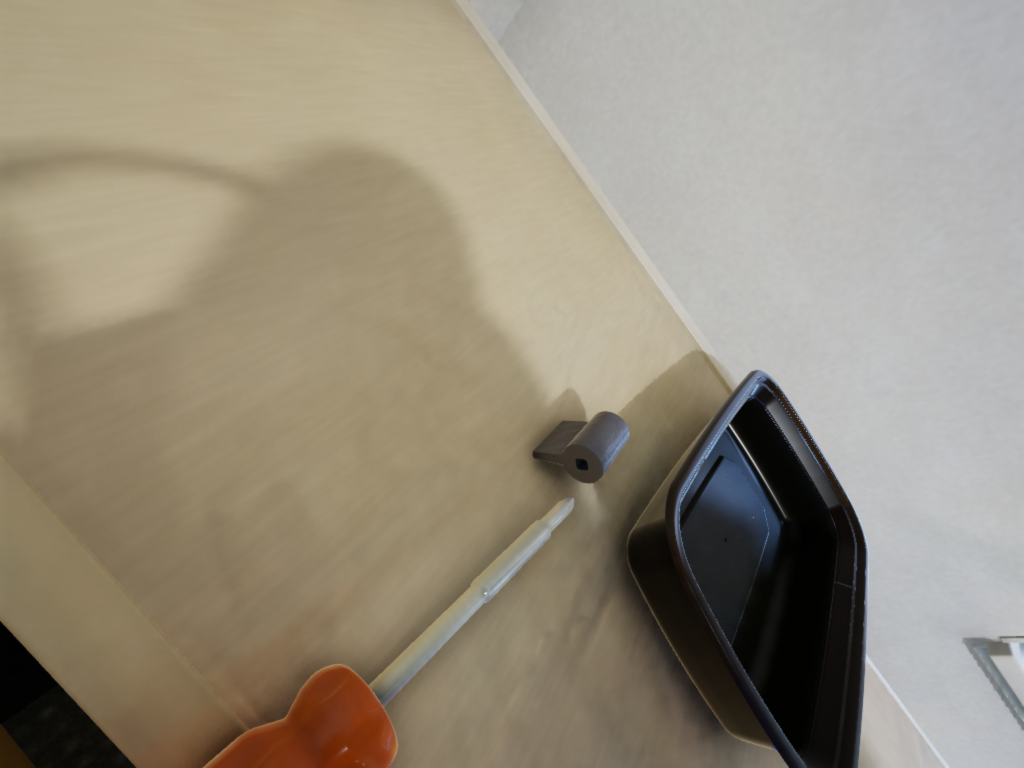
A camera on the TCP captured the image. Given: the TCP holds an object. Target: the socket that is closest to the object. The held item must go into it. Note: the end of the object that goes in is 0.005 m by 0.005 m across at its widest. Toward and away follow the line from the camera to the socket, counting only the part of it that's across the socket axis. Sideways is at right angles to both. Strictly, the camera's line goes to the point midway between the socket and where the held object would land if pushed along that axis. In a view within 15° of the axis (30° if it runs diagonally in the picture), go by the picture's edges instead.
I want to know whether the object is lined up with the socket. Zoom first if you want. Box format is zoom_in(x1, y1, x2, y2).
zoom_in(510, 430, 630, 550)
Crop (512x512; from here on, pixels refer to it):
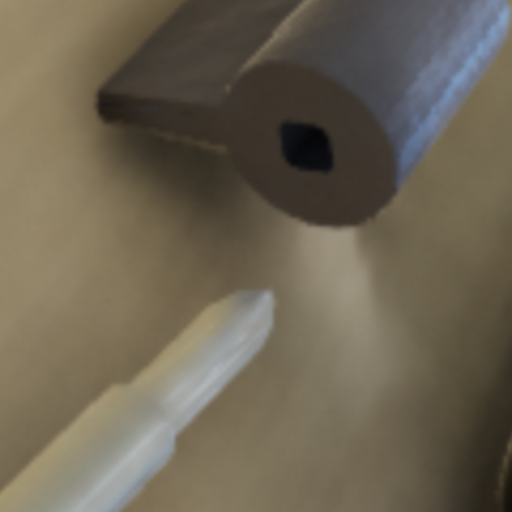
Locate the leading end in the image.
(268, 293)
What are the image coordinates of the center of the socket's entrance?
(306, 147)
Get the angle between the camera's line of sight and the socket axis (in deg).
43.9 deg
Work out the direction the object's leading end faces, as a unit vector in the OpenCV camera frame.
[0.62, -0.35, 0.71]
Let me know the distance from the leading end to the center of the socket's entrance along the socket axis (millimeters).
18.3 mm
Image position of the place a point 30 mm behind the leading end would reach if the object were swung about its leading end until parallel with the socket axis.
(109, 506)
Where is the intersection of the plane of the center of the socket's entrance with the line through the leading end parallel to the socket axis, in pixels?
(348, 186)
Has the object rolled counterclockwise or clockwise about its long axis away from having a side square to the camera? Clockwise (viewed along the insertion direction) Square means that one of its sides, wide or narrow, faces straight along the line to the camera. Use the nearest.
Clockwise
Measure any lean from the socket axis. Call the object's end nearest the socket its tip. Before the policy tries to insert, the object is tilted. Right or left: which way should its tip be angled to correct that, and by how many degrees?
Left, 5.8 degrees
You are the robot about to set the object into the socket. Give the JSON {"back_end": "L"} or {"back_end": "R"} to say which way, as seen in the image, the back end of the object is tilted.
{"back_end": "L"}
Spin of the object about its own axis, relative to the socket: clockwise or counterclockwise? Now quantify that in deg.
Can't tell exactly from this view: probably between 1.0 deg clockwise and 28.0 deg counterclockwise. I'd look again from closer, or from another side.
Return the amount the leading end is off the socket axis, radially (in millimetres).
5.8 mm
